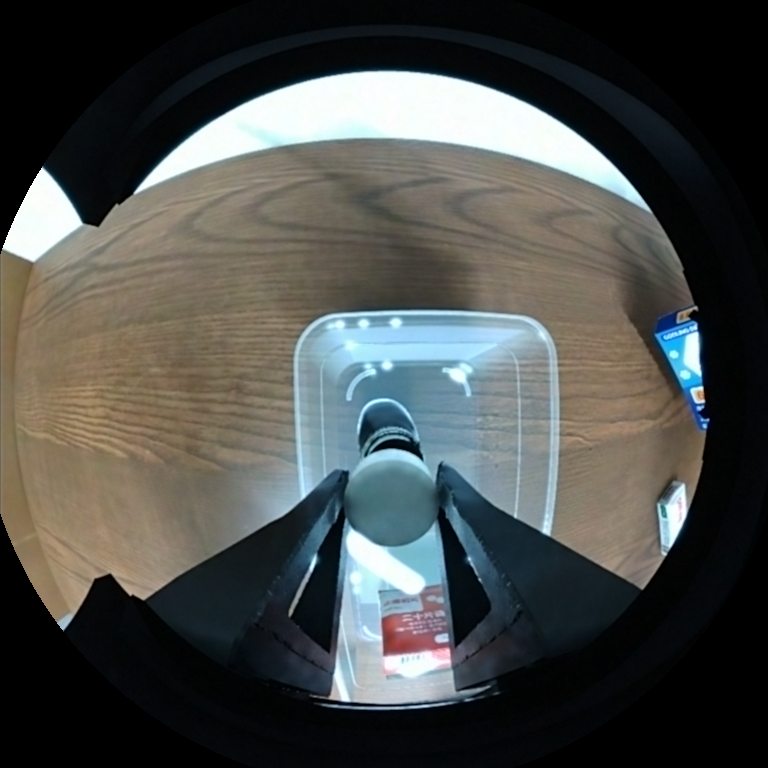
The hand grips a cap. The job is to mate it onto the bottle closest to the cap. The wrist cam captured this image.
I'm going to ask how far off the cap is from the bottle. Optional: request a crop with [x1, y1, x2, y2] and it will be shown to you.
[320, 410, 470, 560]
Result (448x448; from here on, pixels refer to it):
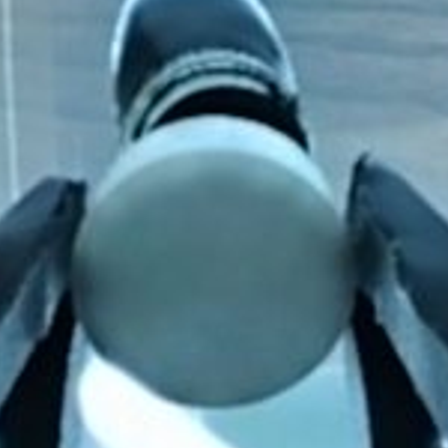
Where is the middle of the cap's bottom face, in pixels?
(213, 240)
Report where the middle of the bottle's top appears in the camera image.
(225, 170)
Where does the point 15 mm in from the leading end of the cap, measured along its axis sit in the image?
(213, 288)
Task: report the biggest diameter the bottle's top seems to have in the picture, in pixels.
176 px
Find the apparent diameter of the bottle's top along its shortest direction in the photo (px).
164 px
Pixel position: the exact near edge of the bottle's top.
(202, 87)
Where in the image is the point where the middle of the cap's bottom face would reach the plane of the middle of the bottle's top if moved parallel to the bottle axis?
(202, 191)
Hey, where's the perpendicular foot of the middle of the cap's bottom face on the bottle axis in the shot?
(241, 215)
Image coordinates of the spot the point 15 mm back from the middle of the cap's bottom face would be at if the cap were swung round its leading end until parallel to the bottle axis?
(225, 290)
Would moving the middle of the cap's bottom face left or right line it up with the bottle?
Right
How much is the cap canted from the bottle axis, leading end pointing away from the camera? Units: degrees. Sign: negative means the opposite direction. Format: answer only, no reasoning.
2
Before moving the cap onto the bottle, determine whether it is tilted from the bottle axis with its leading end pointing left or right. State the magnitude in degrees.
Right, 4°
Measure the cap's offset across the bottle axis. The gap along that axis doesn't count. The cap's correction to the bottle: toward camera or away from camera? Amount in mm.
Toward camera, 2 mm.
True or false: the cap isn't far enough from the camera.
False
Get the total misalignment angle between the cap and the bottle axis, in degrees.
4°
